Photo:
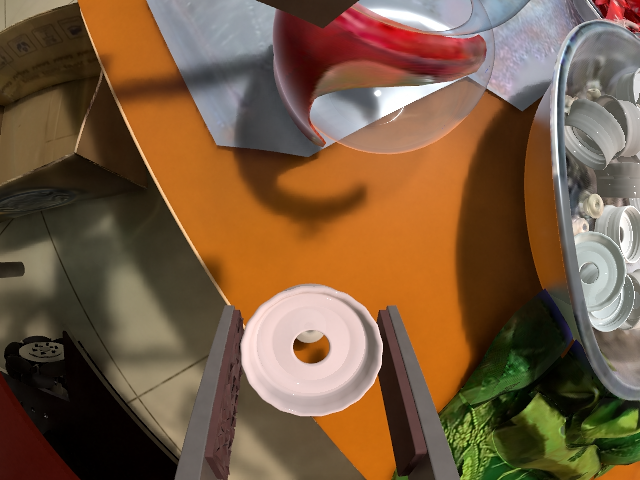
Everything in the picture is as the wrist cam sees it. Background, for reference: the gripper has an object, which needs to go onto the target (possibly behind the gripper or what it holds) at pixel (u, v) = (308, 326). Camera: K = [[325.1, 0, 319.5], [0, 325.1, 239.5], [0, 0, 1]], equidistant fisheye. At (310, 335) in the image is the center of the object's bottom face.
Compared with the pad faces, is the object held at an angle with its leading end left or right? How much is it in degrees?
0°

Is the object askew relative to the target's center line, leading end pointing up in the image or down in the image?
Up

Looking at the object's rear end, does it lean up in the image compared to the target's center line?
No

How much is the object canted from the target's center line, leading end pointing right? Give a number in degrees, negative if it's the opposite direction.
0

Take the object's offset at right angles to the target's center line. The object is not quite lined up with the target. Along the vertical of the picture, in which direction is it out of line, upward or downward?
Upward

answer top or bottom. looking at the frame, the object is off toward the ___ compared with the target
top
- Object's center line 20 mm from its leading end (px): (311, 353)
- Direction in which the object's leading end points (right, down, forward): [-0.05, -0.02, 1.00]

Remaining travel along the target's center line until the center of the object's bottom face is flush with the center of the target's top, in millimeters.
Can't tell exactly from nearly end-on: about 24 to 41 mm. A side view would settle it.
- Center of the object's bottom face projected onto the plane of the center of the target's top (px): (309, 320)
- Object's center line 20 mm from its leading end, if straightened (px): (311, 350)
